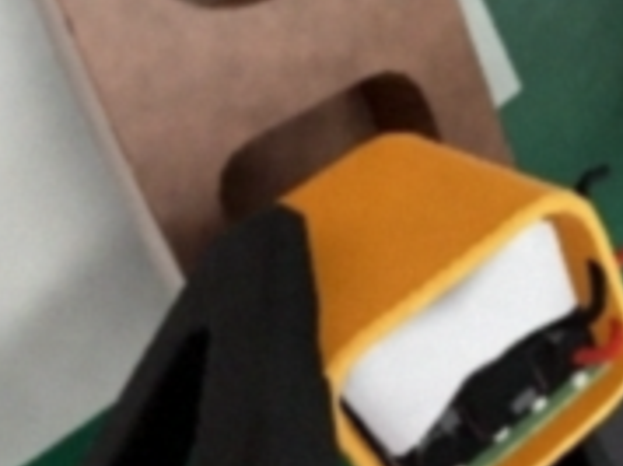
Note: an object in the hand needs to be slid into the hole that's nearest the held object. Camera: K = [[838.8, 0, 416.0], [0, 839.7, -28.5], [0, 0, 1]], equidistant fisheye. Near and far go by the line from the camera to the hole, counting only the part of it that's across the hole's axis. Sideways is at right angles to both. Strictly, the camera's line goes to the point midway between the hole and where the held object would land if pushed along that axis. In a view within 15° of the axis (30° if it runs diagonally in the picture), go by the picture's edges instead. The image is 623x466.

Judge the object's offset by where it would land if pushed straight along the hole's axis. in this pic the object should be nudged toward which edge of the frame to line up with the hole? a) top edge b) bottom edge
a
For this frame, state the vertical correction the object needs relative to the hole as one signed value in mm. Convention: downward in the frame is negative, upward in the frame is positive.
+7.0 mm
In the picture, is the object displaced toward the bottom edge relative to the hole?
Yes
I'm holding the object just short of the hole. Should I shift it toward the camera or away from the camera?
I should shift it away from the camera.
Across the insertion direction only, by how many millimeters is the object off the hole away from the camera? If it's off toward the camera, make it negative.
-6.7 mm
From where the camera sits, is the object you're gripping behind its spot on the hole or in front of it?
In front
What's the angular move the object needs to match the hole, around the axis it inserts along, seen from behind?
7 degrees clockwise
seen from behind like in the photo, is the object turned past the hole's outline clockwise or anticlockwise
anticlockwise
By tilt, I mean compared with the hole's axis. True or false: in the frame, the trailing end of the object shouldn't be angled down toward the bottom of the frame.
True
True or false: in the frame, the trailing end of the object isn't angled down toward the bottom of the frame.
False
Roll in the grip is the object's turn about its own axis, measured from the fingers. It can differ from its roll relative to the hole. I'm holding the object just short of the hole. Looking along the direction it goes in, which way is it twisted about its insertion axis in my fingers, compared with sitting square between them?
Clockwise
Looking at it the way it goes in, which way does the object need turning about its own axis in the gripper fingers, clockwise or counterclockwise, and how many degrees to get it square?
29° counterclockwise
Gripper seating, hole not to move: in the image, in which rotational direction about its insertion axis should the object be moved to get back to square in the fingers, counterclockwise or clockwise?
Counterclockwise
